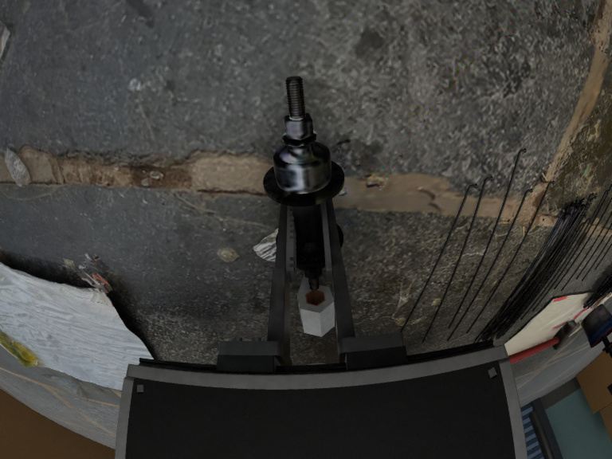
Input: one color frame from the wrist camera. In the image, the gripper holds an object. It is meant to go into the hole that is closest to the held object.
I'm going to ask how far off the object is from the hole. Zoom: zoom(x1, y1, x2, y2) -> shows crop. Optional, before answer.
zoom(280, 230, 380, 330)
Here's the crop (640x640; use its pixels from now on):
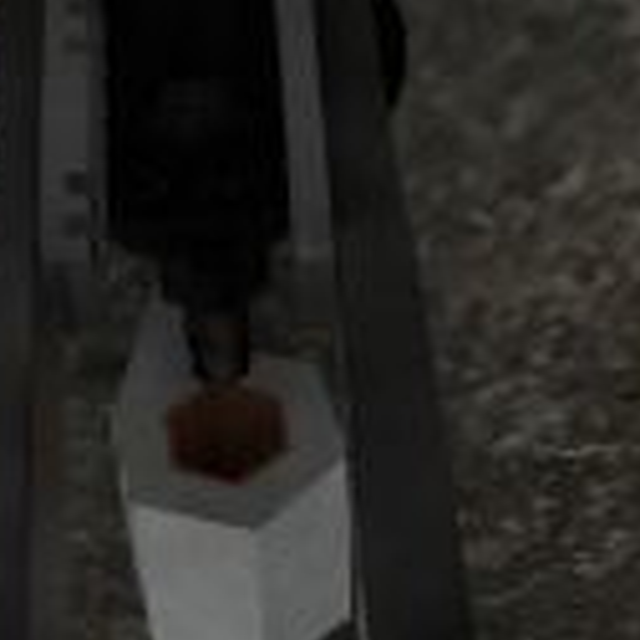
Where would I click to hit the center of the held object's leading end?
(220, 365)
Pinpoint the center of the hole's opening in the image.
(226, 432)
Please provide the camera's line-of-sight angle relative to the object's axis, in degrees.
34°
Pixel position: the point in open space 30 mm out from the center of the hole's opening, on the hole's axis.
(211, 265)
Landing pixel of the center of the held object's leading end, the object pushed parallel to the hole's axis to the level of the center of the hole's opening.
(223, 399)
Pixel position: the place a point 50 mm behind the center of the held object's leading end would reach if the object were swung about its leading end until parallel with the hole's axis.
(191, 50)
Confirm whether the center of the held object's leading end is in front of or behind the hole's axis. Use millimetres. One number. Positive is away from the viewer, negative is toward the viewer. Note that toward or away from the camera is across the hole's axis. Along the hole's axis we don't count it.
+5
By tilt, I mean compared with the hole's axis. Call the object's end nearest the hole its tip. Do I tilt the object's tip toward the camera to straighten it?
Yes.
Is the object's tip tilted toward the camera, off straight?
No.
